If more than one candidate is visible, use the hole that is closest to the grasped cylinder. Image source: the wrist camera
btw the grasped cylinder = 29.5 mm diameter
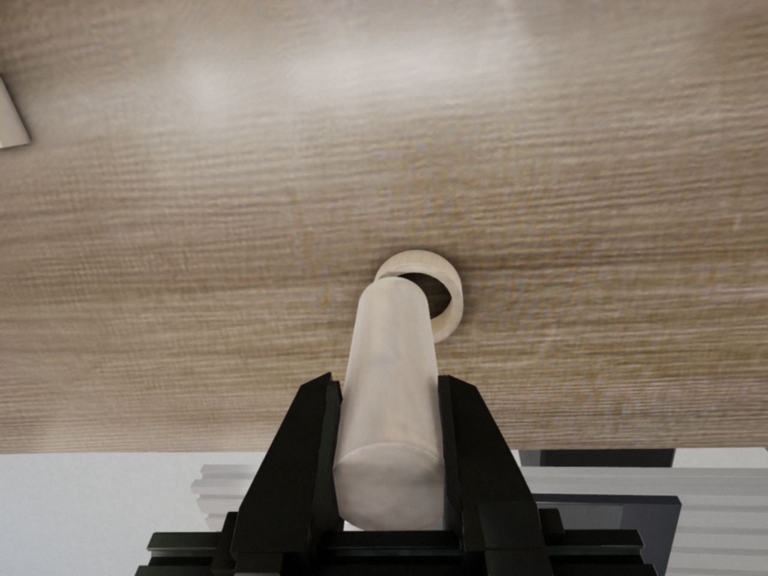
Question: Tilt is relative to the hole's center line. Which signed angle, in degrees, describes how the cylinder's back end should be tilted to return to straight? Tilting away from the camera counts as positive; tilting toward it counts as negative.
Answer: +2°
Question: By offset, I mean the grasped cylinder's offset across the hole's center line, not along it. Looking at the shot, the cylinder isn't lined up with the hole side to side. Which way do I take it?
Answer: Right
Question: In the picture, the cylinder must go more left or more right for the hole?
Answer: More right
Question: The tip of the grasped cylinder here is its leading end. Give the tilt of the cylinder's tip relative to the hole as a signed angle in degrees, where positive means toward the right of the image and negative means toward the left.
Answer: -5°
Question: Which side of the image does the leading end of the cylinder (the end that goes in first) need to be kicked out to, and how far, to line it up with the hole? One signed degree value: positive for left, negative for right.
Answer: -5°
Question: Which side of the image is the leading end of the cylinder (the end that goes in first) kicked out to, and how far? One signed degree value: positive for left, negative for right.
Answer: 5°
